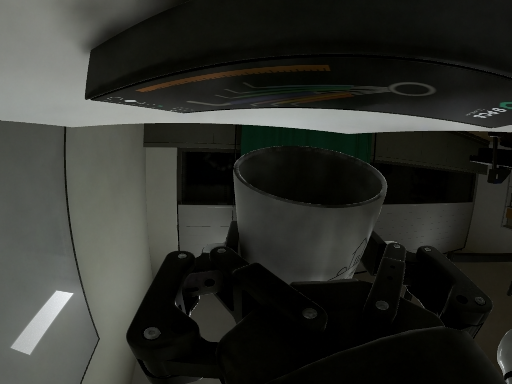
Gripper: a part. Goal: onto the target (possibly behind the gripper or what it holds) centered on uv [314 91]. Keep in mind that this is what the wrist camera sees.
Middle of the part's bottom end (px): (311, 167)
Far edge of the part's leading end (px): (313, 146)
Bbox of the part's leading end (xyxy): [234, 145, 387, 206]
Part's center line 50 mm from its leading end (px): (301, 240)
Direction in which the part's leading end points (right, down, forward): [0.02, -0.89, -0.46]
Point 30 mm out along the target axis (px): (311, 152)

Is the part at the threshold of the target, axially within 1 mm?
No
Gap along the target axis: 37.9 mm
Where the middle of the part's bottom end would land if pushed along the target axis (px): (314, 98)

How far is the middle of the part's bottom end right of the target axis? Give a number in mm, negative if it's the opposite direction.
0.5

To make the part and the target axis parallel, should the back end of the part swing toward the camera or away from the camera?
Toward

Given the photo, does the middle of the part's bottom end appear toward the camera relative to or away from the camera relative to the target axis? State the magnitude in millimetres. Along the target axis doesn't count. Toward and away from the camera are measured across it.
Away, 15.0 mm

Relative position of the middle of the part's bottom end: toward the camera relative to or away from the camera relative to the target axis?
Away
